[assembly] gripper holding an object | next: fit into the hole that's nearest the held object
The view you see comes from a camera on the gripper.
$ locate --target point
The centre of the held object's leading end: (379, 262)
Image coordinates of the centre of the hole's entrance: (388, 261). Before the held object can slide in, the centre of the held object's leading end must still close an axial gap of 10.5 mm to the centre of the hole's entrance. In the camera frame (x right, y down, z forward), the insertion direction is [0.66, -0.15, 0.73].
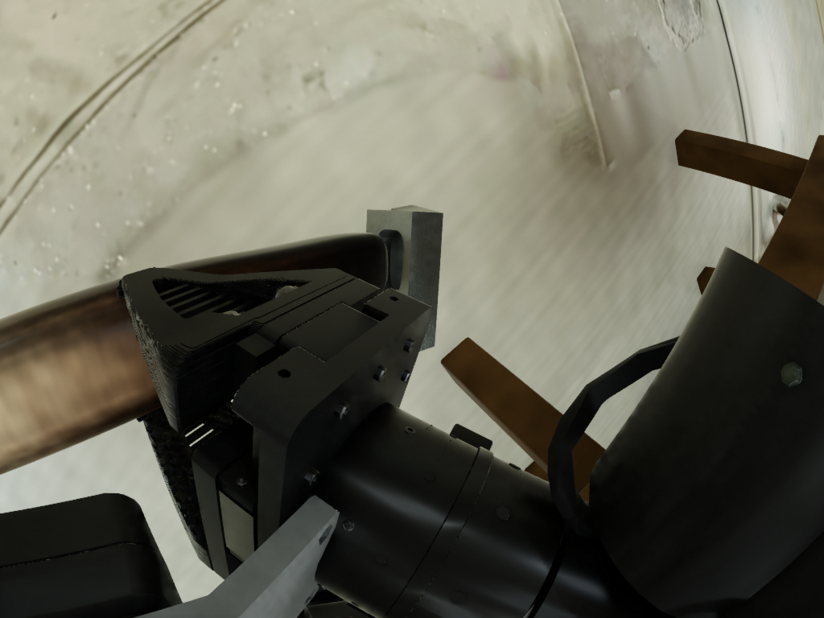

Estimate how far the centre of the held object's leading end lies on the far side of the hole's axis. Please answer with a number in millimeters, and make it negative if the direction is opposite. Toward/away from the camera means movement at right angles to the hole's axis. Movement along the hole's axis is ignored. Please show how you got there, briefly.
Leading end at (379, 262), hole at (388, 261)
Gap along the axis ≈ 10.5 mm
Pushed straight in, it lands at (391, 261)
Its miss has a component of 2.4 px to the near side
Scale that way ≈ 1.1 px/mm
Offset = 2.4 / 1.1 = 2.2 mm
Answer: -2.2
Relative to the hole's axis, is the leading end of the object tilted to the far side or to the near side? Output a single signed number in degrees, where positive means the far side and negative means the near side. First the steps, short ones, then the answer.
Leading end at (379, 262)
50 mm back along its center line: (322, 280)
If it were straight, that would be at (312, 268)
The difference has a component of 6.6 px to the near side
At about 1.06 px/mm, that's 6.6 / 1.06 = 6.2 mm
Its back end leans asin(6.2 / 50) = 7° that way, so its leading end points to the far side
Answer: 7
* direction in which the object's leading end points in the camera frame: [0.55, -0.28, 0.79]
